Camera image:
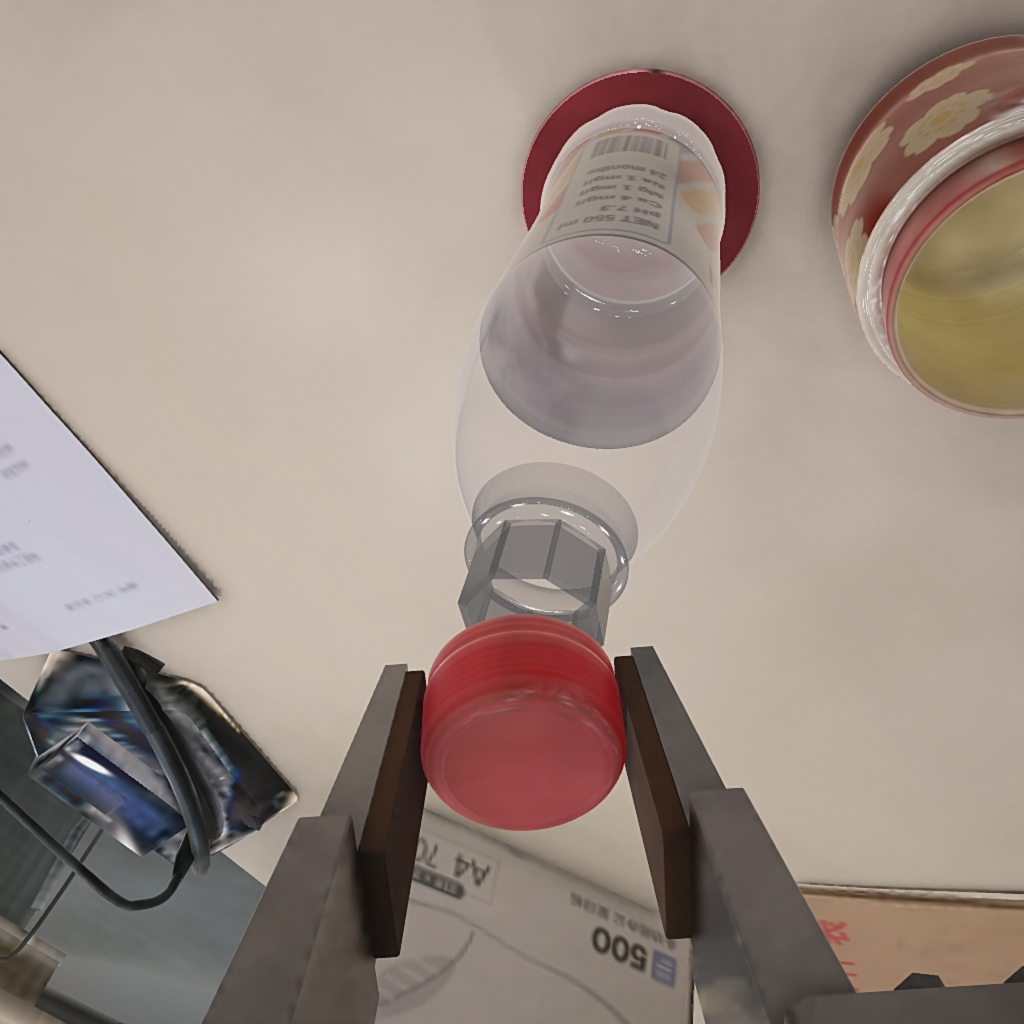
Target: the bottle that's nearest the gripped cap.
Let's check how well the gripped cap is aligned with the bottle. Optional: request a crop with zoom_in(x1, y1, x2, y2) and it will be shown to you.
zoom_in(320, 470, 720, 870)
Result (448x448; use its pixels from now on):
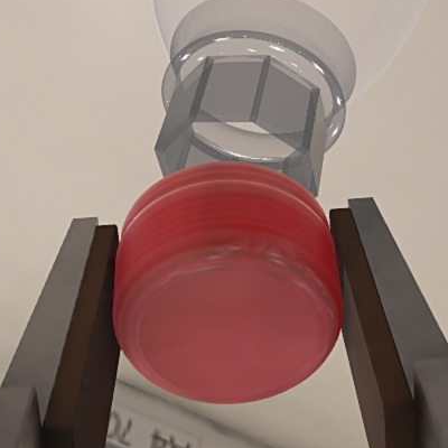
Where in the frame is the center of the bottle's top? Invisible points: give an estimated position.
[235, 172]
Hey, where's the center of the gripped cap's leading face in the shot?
[225, 244]
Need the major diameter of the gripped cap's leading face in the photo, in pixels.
209 px
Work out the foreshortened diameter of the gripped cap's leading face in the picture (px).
159 px
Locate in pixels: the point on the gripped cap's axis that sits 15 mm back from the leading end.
[228, 318]
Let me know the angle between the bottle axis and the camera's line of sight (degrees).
49°
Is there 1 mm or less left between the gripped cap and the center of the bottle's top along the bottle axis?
no
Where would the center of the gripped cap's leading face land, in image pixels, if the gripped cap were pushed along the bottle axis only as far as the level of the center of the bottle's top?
[239, 184]
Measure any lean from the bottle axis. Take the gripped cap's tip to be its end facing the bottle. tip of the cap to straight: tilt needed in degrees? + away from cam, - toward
-13°
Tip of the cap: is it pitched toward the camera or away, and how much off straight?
Away, 13°
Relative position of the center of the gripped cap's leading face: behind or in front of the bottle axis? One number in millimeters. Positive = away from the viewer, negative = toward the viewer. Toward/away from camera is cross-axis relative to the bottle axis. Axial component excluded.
+3
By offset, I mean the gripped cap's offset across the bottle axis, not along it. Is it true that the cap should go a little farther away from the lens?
No
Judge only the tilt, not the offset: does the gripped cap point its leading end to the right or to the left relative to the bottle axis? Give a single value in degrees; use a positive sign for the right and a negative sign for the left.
-10
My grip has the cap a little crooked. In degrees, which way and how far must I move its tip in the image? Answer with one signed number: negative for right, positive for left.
-10°
